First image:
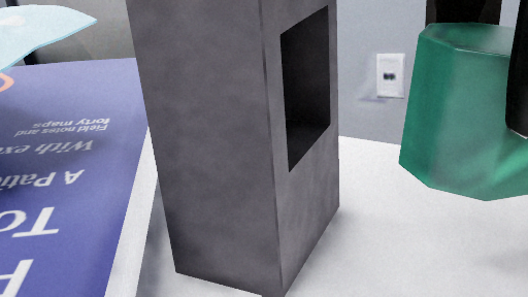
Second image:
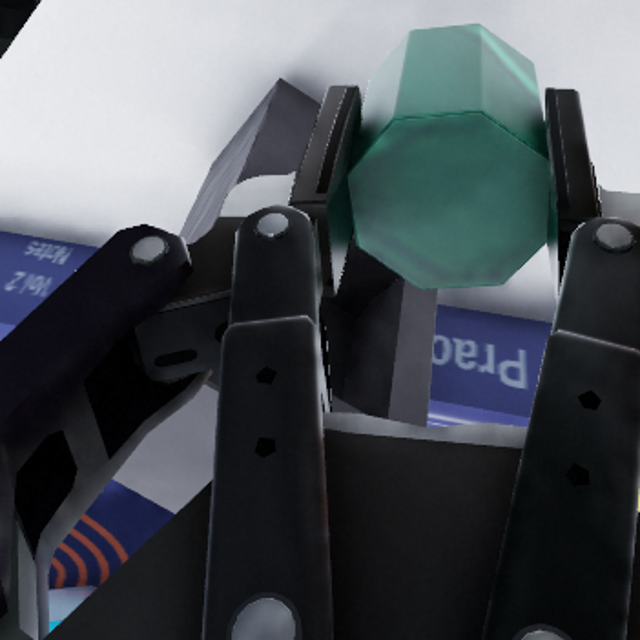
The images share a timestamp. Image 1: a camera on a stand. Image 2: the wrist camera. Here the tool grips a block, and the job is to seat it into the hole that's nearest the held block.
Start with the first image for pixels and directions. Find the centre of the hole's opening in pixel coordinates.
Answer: [309, 85]

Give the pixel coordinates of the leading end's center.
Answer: [413, 94]

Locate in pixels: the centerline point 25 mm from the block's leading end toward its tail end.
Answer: [501, 110]

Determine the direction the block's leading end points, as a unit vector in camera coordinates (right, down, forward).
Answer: [-0.90, -0.22, 0.38]

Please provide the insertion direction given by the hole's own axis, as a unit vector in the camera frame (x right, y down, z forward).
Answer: [-0.90, -0.12, 0.41]

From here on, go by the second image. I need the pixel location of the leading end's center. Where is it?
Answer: [397, 205]

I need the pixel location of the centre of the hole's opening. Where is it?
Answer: [326, 298]

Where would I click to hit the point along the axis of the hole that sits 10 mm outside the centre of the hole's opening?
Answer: [350, 274]

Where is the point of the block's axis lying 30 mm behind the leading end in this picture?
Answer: [487, 110]

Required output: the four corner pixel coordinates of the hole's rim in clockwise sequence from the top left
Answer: [275, 189], [406, 271], [386, 427], [225, 331]

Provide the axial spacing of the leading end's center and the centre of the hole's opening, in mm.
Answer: 32.2 mm

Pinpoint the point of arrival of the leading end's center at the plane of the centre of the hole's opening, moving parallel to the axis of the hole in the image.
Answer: [317, 287]

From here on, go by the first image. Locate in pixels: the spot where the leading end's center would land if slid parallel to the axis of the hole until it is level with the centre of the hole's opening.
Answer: [312, 86]

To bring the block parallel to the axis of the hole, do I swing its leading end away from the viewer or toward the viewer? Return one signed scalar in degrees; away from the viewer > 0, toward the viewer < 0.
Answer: 1

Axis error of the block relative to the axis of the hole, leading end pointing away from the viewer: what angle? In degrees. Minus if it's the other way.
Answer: -1

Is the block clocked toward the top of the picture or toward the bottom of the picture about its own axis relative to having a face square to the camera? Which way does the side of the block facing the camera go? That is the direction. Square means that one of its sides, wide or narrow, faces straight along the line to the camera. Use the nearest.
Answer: Down

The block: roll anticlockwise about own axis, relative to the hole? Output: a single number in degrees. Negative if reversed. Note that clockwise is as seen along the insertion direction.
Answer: -3

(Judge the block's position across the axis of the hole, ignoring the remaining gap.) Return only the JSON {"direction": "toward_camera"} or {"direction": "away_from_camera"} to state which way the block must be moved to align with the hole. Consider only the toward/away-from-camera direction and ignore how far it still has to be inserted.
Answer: {"direction": "toward_camera"}

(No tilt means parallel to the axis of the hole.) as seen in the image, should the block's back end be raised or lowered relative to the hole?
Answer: it should be raised.

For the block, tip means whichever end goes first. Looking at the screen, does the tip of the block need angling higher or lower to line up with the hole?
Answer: Lower

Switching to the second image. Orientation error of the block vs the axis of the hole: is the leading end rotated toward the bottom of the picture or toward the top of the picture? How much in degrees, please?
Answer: Down, 1°

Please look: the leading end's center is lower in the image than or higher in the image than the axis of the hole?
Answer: Higher

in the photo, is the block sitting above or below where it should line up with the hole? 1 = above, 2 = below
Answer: 1
